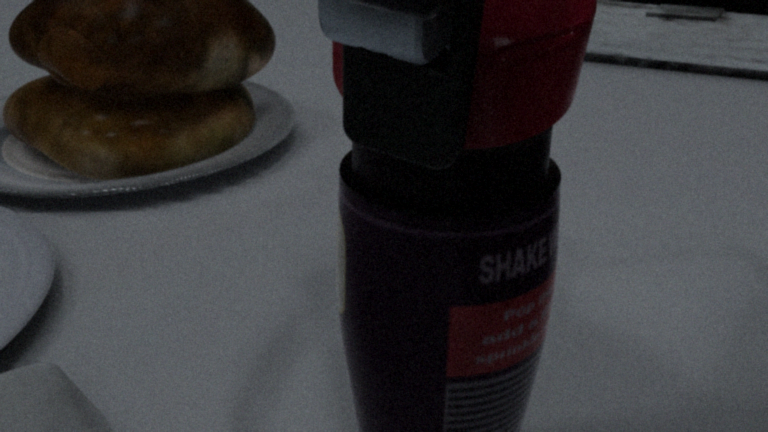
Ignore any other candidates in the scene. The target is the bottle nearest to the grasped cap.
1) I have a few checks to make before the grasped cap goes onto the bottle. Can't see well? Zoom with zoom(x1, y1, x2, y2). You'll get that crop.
zoom(300, 0, 630, 330)
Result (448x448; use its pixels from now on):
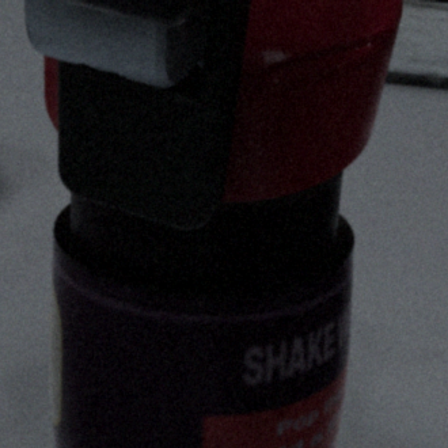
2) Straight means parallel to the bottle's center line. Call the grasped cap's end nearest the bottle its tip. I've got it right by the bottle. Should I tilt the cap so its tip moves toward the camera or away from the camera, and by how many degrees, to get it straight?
Tip toward the camera, 18°
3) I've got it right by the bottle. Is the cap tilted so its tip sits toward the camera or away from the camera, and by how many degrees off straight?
Tip away from the camera, 18°
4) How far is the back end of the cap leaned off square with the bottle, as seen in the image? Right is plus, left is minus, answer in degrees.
3°
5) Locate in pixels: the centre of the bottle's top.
[205, 159]
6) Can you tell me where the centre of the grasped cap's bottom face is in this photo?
[208, 96]
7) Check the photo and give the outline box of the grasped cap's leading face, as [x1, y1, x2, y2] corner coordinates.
[45, 10, 374, 203]
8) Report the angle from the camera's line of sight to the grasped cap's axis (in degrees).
55°
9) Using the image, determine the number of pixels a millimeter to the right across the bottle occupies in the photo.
6.5
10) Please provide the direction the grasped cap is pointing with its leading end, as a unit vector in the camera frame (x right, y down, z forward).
[-0.03, 0.70, 0.71]
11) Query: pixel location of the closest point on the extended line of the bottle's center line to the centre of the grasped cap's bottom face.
[208, 96]
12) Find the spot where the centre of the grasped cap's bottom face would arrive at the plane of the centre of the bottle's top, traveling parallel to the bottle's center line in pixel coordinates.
[206, 159]
